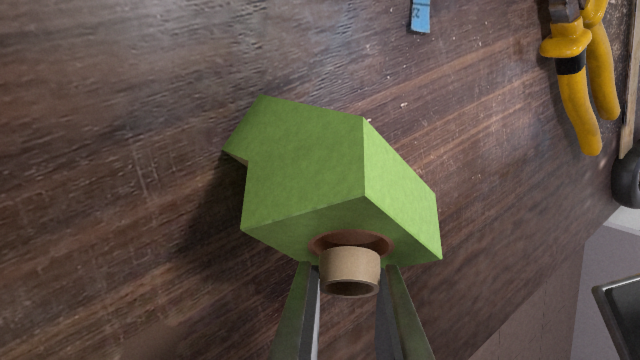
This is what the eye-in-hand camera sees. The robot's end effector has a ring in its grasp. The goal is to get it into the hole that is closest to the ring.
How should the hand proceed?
It's lined up and straight, so slide it straight in.
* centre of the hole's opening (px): (350, 247)
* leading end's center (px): (349, 257)
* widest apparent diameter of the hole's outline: 76 px
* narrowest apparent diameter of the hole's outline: 30 px
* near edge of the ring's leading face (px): (349, 246)
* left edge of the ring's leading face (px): (319, 256)
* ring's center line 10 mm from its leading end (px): (349, 286)
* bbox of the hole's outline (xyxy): [312, 231, 389, 261]
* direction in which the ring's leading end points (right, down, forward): [0.04, -0.87, 0.49]
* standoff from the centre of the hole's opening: 2.9 mm
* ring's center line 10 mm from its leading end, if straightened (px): (349, 286)
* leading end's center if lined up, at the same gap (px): (350, 255)
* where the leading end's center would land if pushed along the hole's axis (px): (349, 249)
